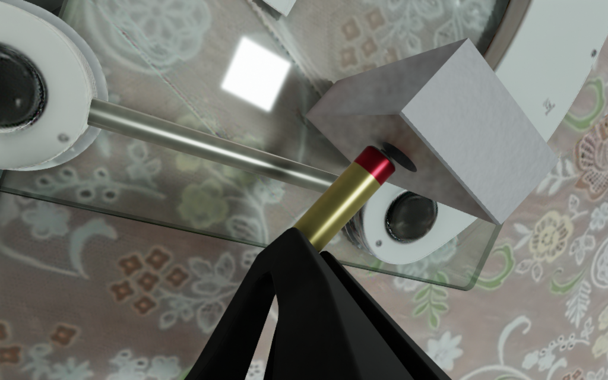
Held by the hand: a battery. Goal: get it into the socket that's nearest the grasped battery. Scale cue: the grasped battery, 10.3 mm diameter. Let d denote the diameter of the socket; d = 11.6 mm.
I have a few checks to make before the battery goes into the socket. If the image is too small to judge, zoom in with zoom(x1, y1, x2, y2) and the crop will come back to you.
zoom(290, 80, 440, 230)
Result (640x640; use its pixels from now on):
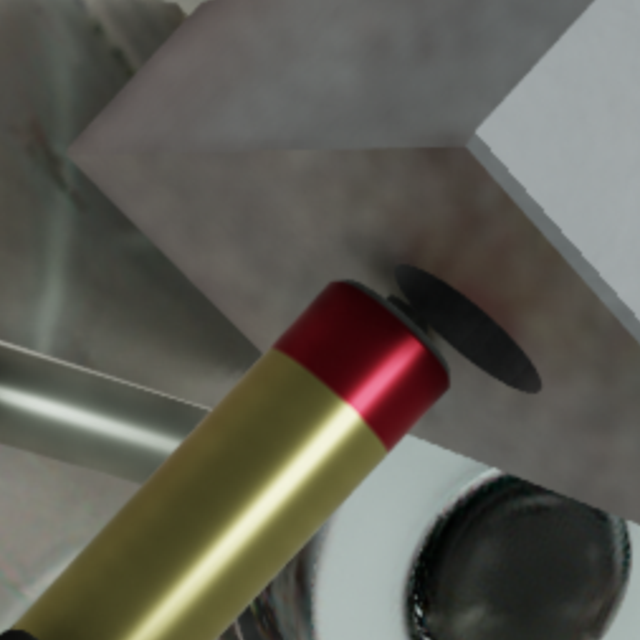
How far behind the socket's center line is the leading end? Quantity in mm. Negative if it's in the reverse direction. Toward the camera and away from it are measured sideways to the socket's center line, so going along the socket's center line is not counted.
4
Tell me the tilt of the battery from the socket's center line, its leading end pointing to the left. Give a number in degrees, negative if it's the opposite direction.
0
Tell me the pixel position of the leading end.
[409, 313]
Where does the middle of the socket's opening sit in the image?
[466, 329]
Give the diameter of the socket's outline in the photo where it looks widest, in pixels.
189 px
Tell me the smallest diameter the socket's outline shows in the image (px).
47 px
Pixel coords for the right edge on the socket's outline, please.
[538, 392]
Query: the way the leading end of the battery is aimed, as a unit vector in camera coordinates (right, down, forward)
[0.68, -0.73, -0.01]
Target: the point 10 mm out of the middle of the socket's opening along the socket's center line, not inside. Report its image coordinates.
[356, 449]
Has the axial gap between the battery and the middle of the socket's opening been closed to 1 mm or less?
yes
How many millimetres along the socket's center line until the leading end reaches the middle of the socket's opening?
1 mm
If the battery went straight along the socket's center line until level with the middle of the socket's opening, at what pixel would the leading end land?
[414, 307]
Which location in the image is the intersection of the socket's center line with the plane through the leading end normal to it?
[460, 335]
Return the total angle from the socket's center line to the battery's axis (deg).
1°
